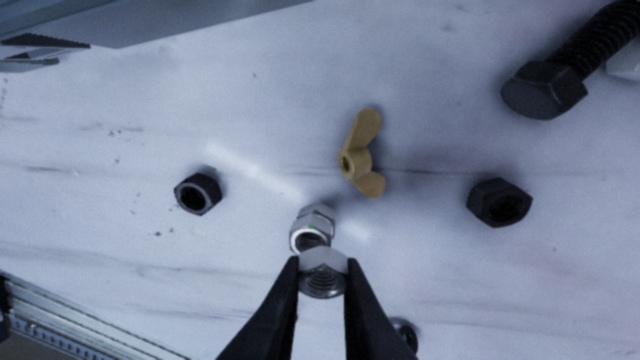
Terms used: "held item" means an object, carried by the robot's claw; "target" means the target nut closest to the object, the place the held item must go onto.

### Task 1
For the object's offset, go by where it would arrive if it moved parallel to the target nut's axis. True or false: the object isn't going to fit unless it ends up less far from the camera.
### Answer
False

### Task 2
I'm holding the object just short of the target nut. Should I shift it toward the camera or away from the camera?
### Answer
I should shift it away from the camera.

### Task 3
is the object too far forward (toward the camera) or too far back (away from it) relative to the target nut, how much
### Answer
too far forward, 1.6 mm

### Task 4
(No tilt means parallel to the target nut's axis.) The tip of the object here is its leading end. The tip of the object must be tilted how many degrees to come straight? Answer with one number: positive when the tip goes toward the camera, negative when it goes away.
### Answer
-6°

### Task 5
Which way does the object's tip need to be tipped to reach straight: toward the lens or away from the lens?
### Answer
Away from the lens, by 6°.

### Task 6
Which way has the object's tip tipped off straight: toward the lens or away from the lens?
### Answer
Toward the lens, by 6°.

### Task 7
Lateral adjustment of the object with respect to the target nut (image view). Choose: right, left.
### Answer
Left

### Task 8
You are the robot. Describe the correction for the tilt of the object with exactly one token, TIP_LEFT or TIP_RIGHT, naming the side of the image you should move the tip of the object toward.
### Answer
TIP_RIGHT

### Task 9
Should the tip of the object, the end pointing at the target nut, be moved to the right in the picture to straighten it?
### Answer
Yes
